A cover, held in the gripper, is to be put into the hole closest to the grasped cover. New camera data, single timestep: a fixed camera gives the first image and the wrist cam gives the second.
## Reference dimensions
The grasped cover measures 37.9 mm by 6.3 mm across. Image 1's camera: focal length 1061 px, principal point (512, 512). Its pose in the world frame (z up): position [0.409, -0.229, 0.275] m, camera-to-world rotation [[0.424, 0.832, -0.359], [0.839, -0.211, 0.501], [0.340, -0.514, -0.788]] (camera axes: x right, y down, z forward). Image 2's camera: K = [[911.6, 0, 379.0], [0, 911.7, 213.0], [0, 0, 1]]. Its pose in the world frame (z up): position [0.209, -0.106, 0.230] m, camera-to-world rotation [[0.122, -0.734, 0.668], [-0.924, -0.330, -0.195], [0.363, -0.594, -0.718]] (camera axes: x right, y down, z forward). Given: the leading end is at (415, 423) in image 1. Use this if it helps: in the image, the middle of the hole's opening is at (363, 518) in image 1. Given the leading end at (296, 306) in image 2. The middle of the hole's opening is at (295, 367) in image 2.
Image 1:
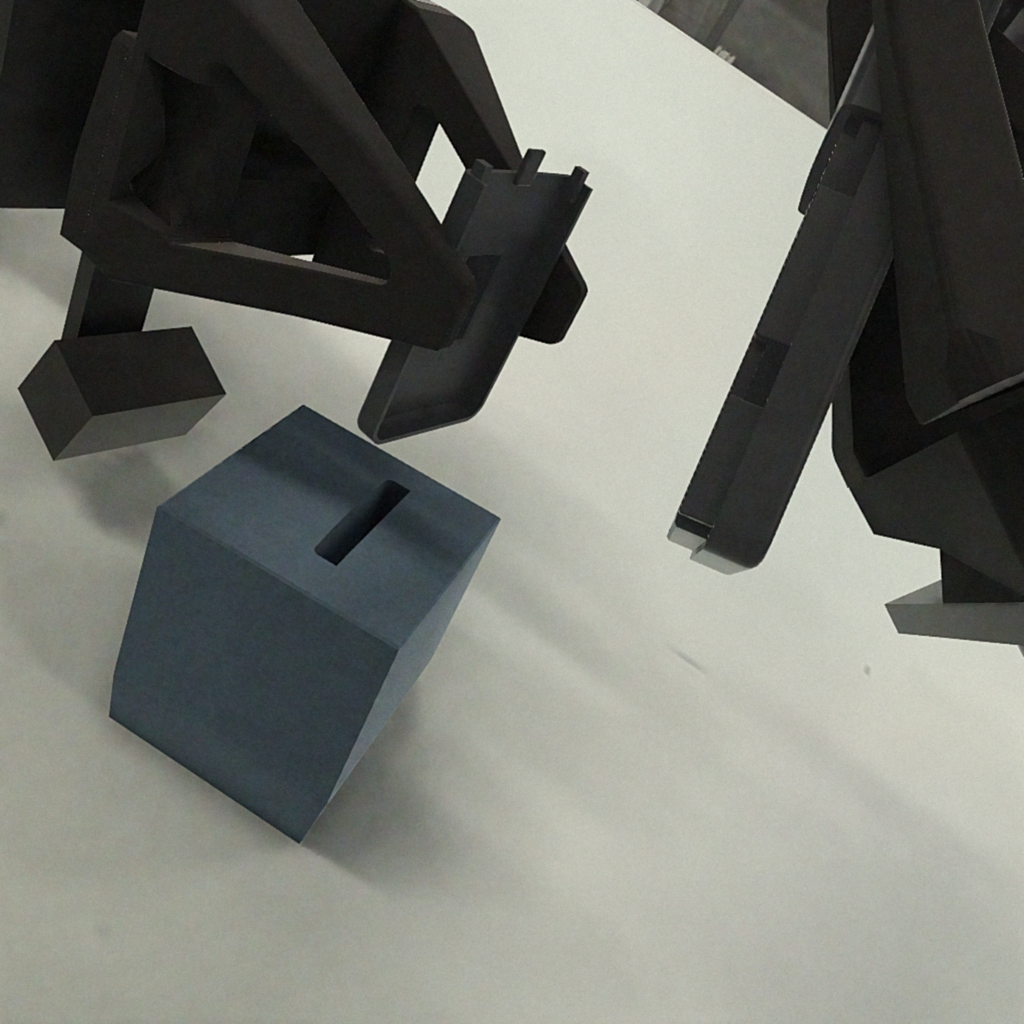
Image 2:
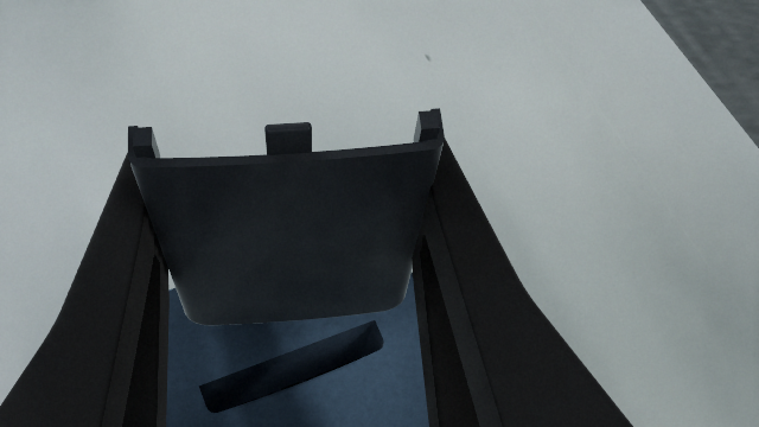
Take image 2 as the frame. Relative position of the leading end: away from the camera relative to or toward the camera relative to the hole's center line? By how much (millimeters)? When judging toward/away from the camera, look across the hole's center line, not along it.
Away, 2.7 mm

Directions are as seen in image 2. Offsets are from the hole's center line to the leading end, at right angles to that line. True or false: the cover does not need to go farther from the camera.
True

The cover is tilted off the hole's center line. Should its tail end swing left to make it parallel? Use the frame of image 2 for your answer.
No

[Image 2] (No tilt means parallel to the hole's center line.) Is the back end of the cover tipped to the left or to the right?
left

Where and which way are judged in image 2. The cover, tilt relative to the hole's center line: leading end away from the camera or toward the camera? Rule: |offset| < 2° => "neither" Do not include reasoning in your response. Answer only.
neither

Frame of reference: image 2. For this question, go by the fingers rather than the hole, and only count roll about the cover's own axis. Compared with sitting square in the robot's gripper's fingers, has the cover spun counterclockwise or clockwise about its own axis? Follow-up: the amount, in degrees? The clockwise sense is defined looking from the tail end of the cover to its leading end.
Counterclockwise, 1.4°

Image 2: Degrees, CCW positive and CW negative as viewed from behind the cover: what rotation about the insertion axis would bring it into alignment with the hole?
17.3°

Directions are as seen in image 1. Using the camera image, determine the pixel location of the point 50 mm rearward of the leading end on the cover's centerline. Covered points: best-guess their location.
(514, 215)

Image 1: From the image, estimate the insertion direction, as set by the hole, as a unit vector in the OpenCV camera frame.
[-0.38, 0.75, 0.54]

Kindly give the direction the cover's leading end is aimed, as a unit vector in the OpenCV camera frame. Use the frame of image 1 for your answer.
[-0.42, 0.75, 0.50]

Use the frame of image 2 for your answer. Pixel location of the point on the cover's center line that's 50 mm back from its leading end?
(289, 169)

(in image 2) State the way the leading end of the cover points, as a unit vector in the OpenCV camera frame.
[-0.06, 0.44, 0.90]

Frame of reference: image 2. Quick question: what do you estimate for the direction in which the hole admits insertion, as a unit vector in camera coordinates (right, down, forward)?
[-0.12, 0.43, 0.90]

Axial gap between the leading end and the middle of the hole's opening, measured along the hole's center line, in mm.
29.2 mm

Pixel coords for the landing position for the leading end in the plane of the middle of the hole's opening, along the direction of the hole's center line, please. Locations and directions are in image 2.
(290, 354)

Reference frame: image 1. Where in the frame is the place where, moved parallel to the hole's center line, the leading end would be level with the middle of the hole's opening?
(373, 525)

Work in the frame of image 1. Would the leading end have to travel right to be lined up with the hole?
No

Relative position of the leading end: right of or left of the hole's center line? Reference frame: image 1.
Right

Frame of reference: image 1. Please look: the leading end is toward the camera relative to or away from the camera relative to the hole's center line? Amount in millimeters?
Toward, 0.9 mm
